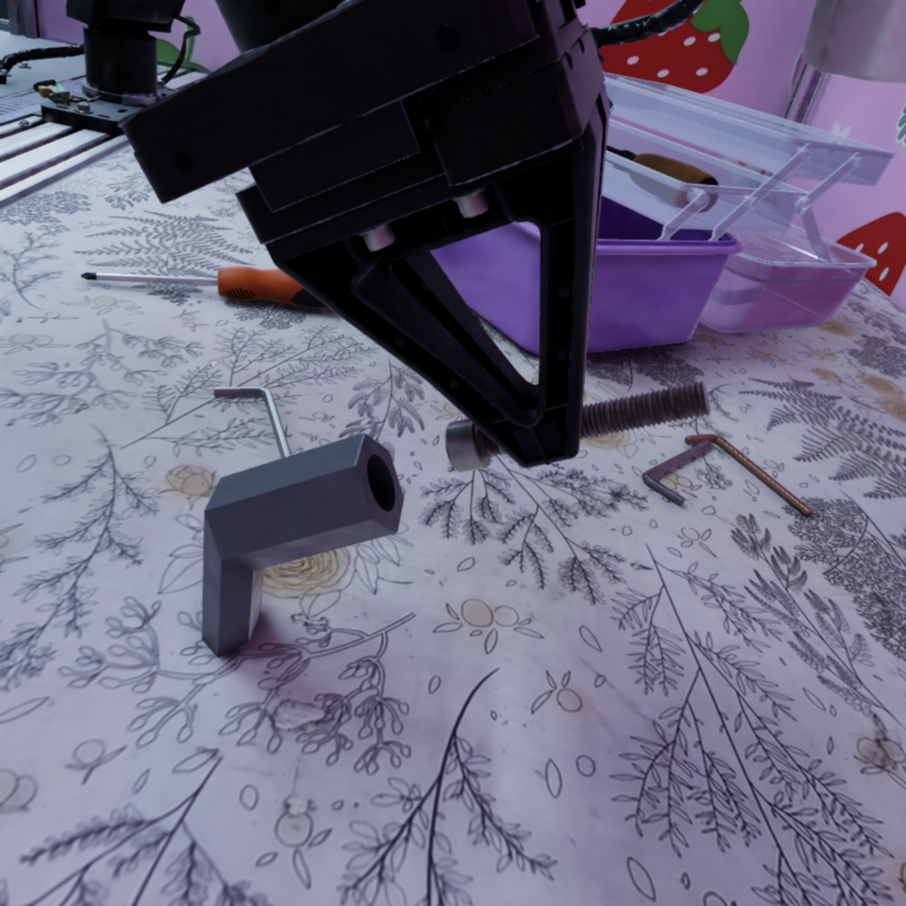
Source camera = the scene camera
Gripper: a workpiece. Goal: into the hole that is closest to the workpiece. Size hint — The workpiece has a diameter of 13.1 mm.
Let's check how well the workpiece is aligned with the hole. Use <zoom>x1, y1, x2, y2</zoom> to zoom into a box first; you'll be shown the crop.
<zoom>290, 280, 700, 690</zoom>
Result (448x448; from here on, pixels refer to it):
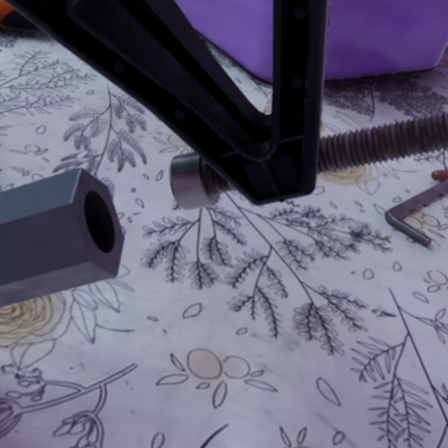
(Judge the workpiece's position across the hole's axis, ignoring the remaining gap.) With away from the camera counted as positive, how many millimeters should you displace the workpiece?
-3.7 mm
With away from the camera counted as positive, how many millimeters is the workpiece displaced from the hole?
3.7 mm
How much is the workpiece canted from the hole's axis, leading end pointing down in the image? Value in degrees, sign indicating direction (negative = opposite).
-5
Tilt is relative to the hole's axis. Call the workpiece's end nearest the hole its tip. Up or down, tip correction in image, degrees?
Down 5°
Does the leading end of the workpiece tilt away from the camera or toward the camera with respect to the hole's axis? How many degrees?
Away, 3°
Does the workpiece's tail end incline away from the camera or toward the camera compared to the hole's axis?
Toward
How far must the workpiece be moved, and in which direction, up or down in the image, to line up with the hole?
3.5 mm down
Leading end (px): (179, 183)
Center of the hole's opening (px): (99, 221)
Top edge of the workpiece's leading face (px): (173, 155)
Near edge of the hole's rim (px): (87, 225)
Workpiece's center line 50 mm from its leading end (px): (395, 141)
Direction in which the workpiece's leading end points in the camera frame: [-0.92, 0.18, 0.34]
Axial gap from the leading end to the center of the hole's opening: 20.4 mm
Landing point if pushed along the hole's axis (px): (101, 206)
